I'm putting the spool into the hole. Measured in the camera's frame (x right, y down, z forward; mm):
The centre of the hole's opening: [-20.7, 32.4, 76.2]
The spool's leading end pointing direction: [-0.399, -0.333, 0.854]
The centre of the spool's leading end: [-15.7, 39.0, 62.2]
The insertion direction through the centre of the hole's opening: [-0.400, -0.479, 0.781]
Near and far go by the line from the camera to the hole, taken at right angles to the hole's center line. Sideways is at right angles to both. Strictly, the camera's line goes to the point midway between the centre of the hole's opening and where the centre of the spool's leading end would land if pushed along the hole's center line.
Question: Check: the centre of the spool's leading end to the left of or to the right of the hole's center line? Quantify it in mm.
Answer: Left, 2 mm

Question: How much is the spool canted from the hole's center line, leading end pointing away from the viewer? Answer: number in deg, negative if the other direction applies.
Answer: 9

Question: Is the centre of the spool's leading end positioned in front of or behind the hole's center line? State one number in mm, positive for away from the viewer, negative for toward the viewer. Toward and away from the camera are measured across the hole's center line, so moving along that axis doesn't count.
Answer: -2
